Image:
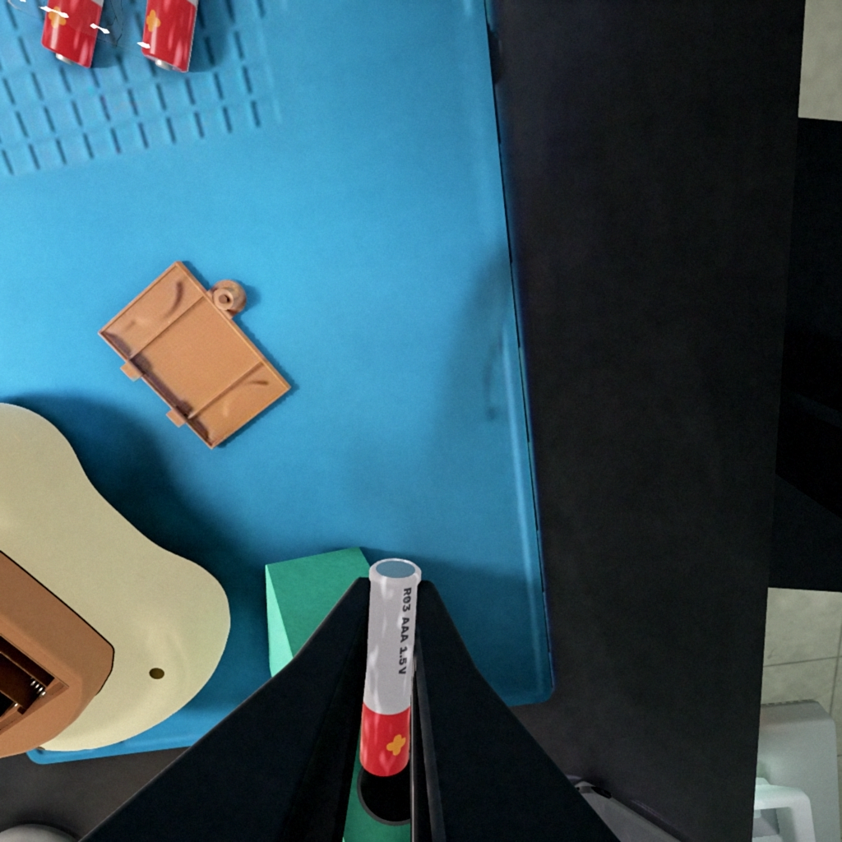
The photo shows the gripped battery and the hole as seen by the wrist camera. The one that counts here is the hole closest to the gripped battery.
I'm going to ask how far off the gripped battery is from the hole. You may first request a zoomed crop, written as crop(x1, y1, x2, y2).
crop(220, 582, 480, 842)
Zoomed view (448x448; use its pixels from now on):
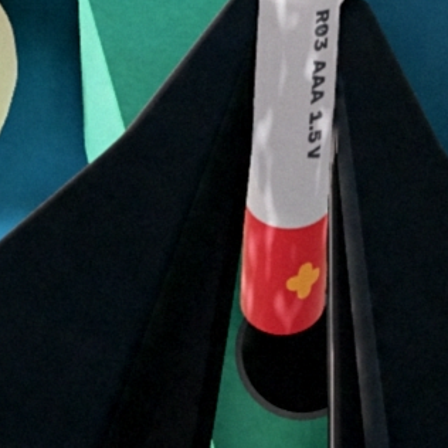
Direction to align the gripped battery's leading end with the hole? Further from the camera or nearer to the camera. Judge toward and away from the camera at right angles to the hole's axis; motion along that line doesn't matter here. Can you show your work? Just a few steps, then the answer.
Leading end at [281, 310], hole at [302, 346]
Gap along the axis ≈ 2.1 mm
Pushed straight in, it lands at [281, 322]
Its miss has a component of 23.2 px further from the camera
Scale that way ≈ 8.14 px/mm
Offset = 23.2 / 8.14 = 2.9 mm
Answer: nearer
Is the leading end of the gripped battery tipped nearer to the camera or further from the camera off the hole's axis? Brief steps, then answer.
Leading end at [281, 310]
30 mm back along its center line: [295, 87]
If it were straight, that would be at [294, 123]
The difference has a component of 40.2 px further from the camera
At about 6.57 px/mm, that's 40.2 / 6.57 = 6.1 mm
Its back end leans asin(6.1 / 30) = 12° that way, so its leading end points nearer to the camera
Answer: nearer
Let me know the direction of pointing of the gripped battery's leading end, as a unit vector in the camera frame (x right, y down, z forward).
[-0.06, 0.99, 0.15]
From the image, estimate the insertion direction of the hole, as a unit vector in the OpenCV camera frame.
[-0.07, 0.93, 0.35]
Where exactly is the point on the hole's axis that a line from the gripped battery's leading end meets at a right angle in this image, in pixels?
[303, 335]
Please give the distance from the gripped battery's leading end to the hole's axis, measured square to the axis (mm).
4.0 mm
